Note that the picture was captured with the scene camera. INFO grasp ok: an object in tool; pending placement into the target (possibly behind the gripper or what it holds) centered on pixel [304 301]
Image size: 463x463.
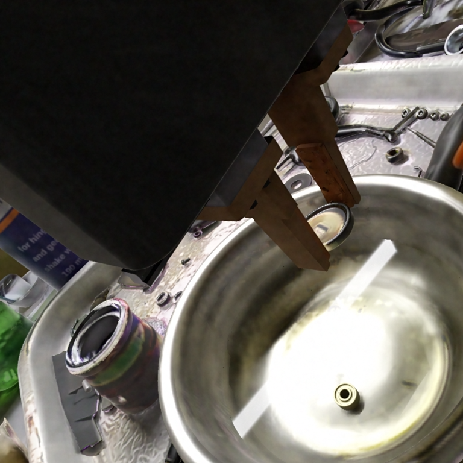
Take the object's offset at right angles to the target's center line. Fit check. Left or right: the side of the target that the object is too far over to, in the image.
Right
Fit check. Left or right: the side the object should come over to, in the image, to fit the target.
Left
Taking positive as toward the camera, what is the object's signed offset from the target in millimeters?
-23.3 mm
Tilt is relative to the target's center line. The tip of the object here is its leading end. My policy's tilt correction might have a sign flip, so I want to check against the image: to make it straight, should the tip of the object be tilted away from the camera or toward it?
The tip should be tilted away from the camera.
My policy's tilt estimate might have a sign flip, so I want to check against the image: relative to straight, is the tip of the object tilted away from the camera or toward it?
The tip is tilted toward the camera.
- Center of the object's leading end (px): (324, 232)
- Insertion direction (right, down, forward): [0.53, 0.65, 0.54]
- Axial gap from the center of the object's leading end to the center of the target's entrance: 0.35 cm
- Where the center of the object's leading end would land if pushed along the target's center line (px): (327, 237)
